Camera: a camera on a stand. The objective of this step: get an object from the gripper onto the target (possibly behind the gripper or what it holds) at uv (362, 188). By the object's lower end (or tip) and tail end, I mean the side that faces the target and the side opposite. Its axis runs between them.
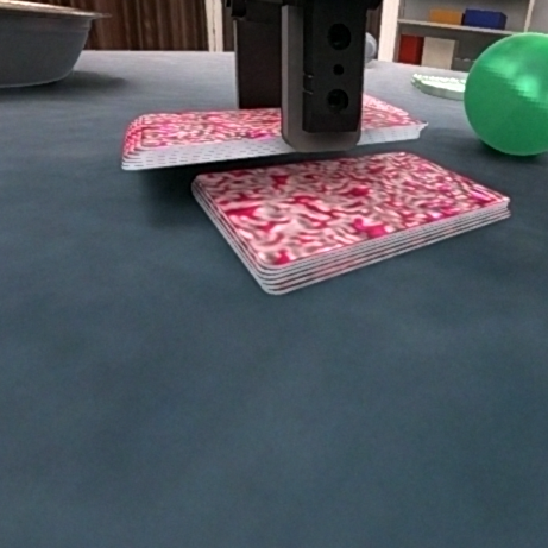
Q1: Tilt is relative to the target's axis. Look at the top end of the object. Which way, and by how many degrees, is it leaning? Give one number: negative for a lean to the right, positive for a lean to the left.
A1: +5°

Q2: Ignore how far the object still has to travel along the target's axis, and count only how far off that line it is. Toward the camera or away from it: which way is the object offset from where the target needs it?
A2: Away

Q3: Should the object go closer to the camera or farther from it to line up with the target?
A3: Closer

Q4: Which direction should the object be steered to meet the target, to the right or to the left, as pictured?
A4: It should be steered to the right.

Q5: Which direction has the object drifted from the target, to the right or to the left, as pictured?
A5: It has drifted to the left.

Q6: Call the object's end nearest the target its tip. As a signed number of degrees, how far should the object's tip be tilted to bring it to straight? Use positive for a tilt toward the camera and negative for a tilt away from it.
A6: -3°

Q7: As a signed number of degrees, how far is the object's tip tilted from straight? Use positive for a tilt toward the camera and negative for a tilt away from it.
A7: +3°
